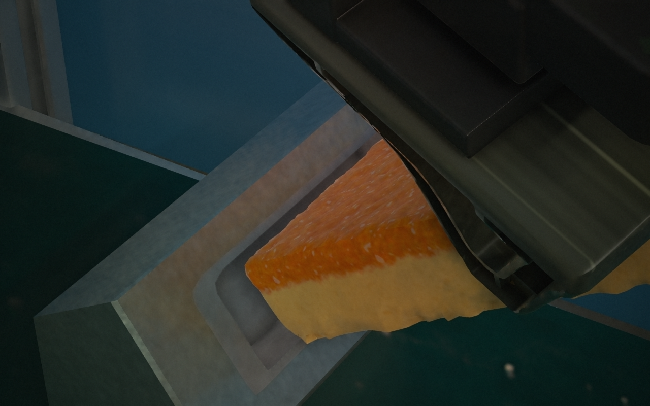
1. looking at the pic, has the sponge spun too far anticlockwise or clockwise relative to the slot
anticlockwise
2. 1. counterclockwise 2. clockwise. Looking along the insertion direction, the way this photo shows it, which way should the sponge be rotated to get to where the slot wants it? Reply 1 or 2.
2
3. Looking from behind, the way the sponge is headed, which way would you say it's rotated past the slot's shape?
Counterclockwise.
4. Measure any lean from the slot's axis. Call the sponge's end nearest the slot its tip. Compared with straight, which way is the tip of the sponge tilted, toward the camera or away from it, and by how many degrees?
Away from the camera, 8.0°
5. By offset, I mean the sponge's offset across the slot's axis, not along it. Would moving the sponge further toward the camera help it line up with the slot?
Yes
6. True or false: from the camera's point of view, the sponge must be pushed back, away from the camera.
False
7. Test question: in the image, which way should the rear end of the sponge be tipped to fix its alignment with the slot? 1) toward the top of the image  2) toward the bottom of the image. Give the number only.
2
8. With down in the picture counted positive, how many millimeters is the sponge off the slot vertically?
-3.4 mm
